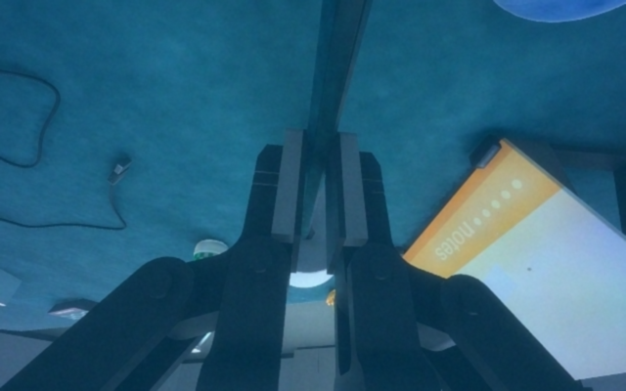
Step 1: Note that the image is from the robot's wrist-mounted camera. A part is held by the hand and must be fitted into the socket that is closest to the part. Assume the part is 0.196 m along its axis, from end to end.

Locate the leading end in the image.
[302, 232]
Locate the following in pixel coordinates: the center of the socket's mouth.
[306, 232]
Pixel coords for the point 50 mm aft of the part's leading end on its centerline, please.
[307, 203]
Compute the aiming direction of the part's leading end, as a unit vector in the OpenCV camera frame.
[-0.08, 0.37, 0.92]
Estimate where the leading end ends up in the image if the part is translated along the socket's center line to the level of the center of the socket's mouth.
[301, 234]
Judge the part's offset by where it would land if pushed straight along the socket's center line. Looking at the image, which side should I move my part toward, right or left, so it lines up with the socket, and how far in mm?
Right, 2 mm
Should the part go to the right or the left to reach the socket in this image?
The right
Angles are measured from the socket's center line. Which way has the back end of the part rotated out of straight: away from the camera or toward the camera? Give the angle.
Toward the camera, 13°
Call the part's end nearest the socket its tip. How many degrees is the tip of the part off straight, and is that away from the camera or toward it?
13°, away from the camera
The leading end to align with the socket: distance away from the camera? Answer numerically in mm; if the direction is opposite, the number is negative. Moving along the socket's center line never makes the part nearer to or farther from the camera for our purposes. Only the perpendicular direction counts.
2
